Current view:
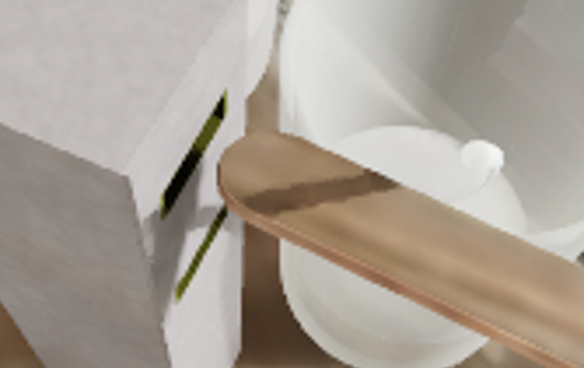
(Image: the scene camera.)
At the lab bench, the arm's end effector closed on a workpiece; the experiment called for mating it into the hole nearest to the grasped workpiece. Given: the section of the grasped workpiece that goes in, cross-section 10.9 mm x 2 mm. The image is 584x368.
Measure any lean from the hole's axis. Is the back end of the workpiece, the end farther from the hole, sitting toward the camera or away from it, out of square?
Toward the camera
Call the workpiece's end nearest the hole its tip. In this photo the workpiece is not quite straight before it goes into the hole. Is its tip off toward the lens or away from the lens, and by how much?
Away from the lens, 5°
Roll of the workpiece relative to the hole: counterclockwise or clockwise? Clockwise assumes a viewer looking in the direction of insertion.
clockwise
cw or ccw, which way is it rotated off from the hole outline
cw
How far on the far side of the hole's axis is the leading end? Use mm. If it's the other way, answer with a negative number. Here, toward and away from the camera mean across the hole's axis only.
-2
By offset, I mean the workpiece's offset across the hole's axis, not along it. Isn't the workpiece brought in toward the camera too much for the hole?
Yes
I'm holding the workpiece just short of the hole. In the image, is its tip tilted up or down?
Up
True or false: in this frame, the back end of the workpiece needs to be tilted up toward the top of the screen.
True
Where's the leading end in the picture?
(224, 154)
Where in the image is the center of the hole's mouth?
(195, 153)
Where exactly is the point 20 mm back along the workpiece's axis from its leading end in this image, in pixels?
(411, 243)
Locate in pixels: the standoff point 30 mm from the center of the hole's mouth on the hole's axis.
(475, 269)
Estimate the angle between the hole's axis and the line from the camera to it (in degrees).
74
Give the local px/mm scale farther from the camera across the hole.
2.8
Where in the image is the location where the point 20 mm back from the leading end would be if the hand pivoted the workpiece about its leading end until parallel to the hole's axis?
(416, 233)
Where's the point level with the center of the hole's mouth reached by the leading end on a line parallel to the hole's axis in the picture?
(193, 141)
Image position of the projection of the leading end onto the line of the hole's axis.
(225, 166)
